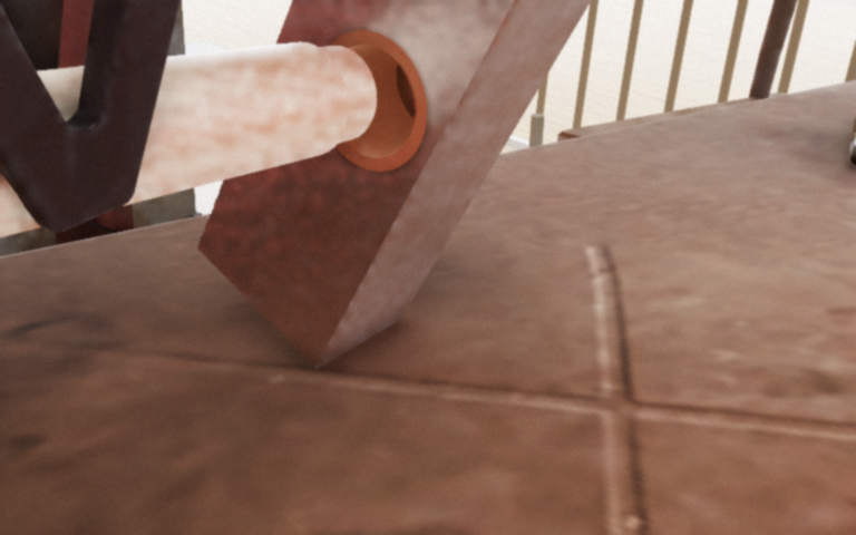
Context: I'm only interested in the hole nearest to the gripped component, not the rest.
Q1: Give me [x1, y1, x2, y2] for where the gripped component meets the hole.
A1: [90, 0, 530, 440]
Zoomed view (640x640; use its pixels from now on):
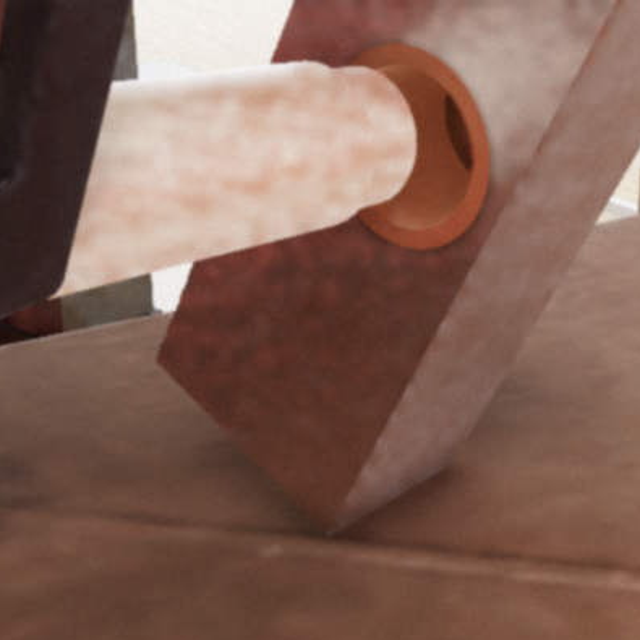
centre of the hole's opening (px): (405, 148)
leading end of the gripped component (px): (368, 134)
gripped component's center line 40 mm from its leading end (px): (138, 177)
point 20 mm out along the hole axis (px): (313, 176)
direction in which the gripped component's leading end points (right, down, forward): [0.62, -0.26, 0.74]
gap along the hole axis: 8.2 mm
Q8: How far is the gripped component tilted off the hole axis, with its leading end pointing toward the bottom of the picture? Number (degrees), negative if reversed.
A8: 4
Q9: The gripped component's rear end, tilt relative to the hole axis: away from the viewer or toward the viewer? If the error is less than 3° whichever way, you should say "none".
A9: none
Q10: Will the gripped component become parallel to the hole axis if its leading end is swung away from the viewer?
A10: yes
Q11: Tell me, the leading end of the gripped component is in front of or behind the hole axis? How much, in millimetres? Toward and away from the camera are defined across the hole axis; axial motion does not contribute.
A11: in front, 1.2 mm
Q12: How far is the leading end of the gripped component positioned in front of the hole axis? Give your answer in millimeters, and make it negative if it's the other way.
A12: 1.2
